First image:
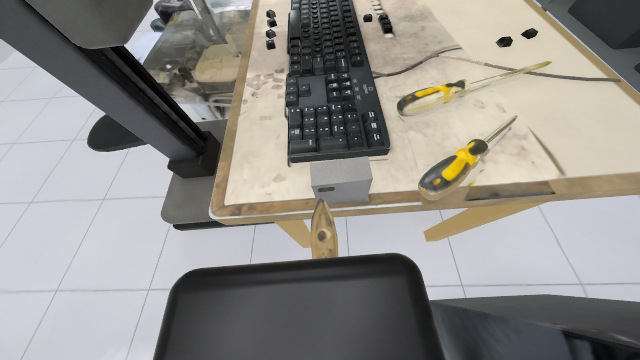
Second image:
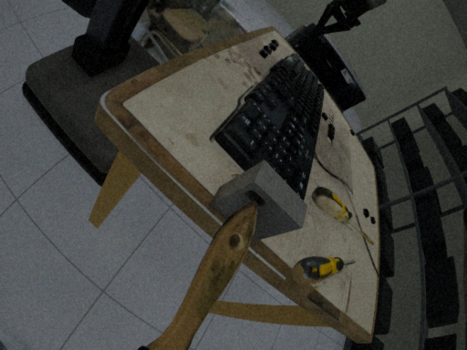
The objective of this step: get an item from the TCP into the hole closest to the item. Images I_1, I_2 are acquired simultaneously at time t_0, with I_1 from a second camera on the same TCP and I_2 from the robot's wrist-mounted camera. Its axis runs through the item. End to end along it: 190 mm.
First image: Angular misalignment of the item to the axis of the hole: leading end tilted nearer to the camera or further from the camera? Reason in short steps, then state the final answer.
If it were straight, the item would be seen about 69° from end-on
It's seen about 73° from end-on
Its rear end leans 73 - 69 = 4° further from the camera, so its leading end points nearer to the camera
Final answer: Nearer
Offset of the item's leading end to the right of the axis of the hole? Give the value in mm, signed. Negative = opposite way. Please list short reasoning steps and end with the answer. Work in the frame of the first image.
Leading end at x=321, y=198, hole at x=326, y=189
Gap along the axis ≈ 11.7 mm
Pushed straight in, it lands at x=320, y=186
Its miss has a component of 5.9 px to the left
Scale that way ≈ 1.05 px/mm
Offset = 5.9 / 1.05 = 5.6 mm
Final answer: -5.6
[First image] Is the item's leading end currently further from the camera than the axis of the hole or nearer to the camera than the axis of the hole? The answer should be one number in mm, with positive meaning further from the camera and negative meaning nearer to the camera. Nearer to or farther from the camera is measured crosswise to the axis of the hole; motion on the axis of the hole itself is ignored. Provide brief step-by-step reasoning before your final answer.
The first image: leading end at x=321, y=198, hole at x=326, y=189
The second image: leading end at x=253, y=202, hole at x=255, y=198
Let g be the gap along the axis, d the offset away from the first image's camera, and s the offset to the right in the first image
s ≈ -5.6 mm
In the first image it looks 7.3 mm out along the axis: 0.92 g + 0.4 d + 0.01 s = 7.3
In the second image it looks 0.0 mm across the axis (right is positive): -0.54 d + 0.84 s = 0.0
Solving: g = 11.8 mm, d = -8.7 mm
Final answer: -8.7
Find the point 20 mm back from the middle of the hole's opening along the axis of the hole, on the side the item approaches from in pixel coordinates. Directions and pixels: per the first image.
x=328, y=209
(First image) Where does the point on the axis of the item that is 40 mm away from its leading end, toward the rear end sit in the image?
x=324, y=244
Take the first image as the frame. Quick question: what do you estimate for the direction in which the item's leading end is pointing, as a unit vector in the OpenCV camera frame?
[-0.07, -0.92, 0.38]
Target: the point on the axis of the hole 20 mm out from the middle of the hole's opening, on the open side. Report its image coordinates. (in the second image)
x=246, y=219
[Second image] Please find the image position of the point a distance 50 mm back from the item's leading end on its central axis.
x=220, y=266
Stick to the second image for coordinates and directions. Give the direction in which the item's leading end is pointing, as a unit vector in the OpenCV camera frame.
[0.42, -0.66, 0.62]
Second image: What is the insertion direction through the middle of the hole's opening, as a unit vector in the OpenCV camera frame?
[0.37, -0.64, 0.67]
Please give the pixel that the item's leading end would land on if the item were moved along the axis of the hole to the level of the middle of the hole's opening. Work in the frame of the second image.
x=259, y=190
